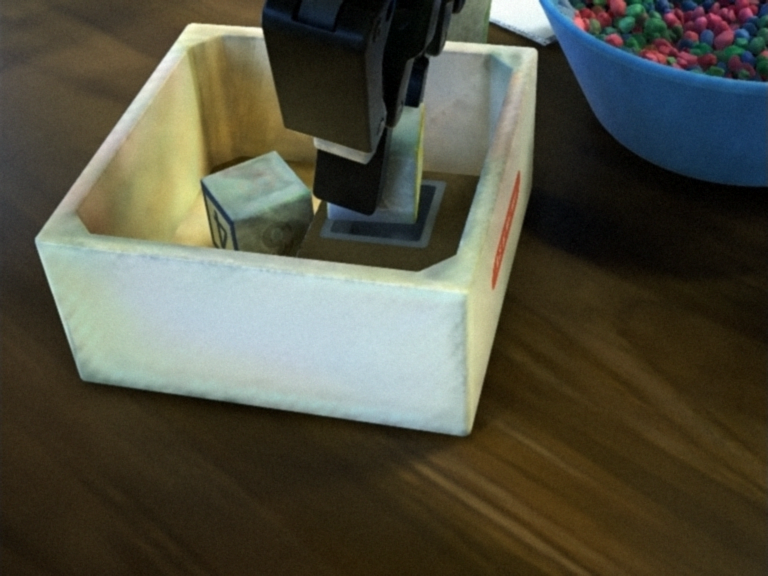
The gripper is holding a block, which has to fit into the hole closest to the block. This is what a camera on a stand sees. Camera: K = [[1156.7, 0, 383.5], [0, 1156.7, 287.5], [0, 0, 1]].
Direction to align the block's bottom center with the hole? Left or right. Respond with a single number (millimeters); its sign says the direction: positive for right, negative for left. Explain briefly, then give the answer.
Bottom at [376, 195], hole at [384, 208]
Gap along the axis ≈ 2.3 mm
Pushed straight in, it lands at [376, 201]
Its miss has a component of 7.2 px left
Scale that way ≈ 2.94 px/mm
Offset = 7.2 / 2.94 = 2.4 mm
Final answer: +2.4
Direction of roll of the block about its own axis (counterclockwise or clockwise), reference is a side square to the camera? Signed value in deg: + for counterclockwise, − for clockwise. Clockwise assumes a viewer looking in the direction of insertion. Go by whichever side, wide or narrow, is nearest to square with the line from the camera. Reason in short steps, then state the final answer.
Across its bottom, its midline runs from [332, 193] to [419, 198]
Square to the camera, that would run from [332, 196] to [419, 194]
So it's rolled about 7° clockwise
Final answer: -7
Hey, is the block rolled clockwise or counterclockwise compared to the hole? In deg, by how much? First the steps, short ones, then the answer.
Across its bottom, its midline runs from [332, 193] to [419, 198]
Matched to the hole, that would run from [333, 190] to [418, 201]
So it's rolled about 7° counterclockwise
Final answer: 7 degrees counterclockwise
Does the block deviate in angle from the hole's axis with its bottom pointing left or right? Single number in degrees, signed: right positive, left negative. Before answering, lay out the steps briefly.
Bottom at [376, 195]
10 mm back along its center line: [375, 172]
If it were straight, that would be at [374, 172]
The difference has a component of 1.3 px right
At about 2.99 px/mm, that's 1.3 / 2.99 = 0.4 mm
Its top leans asin(0.4 / 10) = 2° that way, so its bottom points left
Final answer: -2
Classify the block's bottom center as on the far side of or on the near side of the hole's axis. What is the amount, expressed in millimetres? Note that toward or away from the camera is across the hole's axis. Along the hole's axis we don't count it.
4.4 mm to the far side
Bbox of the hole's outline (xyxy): [328, 177, 437, 241]
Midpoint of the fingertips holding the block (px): [365, 171]
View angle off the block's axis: 52 degrees
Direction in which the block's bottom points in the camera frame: [0.01, 0.74, 0.67]
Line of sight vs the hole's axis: 52 degrees
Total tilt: 2 degrees
